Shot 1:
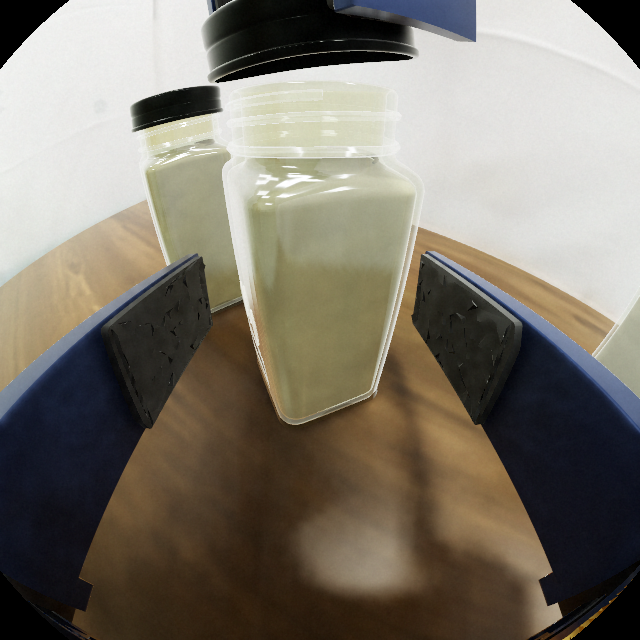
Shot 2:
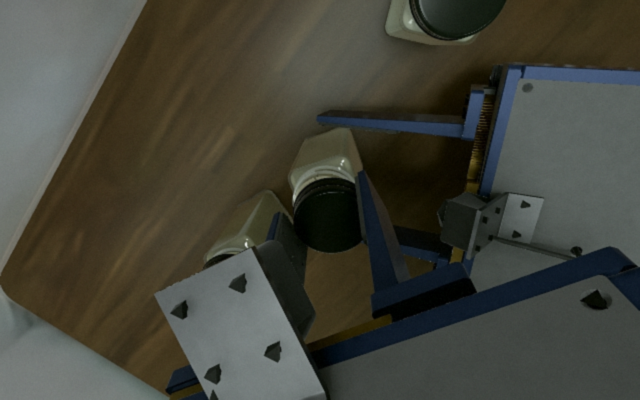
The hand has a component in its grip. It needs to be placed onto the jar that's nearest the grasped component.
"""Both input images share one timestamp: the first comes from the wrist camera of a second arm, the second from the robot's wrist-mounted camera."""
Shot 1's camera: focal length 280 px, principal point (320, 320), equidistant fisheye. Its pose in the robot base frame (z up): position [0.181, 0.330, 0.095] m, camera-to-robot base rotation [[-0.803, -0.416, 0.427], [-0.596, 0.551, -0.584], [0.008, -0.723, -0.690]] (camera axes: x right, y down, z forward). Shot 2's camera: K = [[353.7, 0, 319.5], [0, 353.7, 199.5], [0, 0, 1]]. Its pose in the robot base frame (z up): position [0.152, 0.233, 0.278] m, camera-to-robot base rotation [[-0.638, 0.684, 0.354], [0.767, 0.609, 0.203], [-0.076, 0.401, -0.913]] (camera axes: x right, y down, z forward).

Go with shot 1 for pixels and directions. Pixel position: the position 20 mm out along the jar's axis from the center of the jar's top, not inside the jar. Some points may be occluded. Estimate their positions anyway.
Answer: (314, 7)
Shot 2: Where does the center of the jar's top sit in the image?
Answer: (325, 206)
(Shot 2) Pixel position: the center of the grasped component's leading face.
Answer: (331, 210)
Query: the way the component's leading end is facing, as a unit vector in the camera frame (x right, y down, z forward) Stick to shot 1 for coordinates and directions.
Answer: [0.13, 0.66, 0.74]
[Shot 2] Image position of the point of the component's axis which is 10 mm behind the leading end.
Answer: (332, 221)
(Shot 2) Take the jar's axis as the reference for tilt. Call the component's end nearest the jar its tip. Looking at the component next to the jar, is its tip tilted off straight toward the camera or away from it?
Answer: Its tip is tilted off toward the camera.
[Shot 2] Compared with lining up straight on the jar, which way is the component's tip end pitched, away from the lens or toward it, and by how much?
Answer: Toward the lens, 7.5°
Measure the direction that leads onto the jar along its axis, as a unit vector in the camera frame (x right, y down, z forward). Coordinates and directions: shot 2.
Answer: [0.08, -0.40, 0.91]
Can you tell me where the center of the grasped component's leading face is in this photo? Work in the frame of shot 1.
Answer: (313, 62)
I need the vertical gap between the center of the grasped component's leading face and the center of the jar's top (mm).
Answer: 5.2 mm
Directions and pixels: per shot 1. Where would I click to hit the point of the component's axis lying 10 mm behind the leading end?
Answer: (306, 20)
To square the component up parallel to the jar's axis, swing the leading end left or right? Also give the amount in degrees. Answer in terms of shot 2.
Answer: right, 5.3°
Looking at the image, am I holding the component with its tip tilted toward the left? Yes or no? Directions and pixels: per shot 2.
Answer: Yes
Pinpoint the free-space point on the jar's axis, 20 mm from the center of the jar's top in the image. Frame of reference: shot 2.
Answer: (322, 222)
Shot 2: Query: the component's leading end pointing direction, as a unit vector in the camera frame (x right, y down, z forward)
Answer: [0.00, -0.52, 0.85]
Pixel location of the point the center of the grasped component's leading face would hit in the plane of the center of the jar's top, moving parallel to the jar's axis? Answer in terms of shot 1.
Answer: (312, 85)
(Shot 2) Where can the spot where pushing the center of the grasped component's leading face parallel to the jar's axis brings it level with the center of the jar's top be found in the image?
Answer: (332, 206)
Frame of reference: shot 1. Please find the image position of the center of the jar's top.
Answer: (313, 86)
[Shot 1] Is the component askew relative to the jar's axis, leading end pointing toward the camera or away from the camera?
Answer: away
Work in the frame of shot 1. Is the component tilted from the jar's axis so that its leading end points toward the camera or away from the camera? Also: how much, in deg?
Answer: away, 4.8°
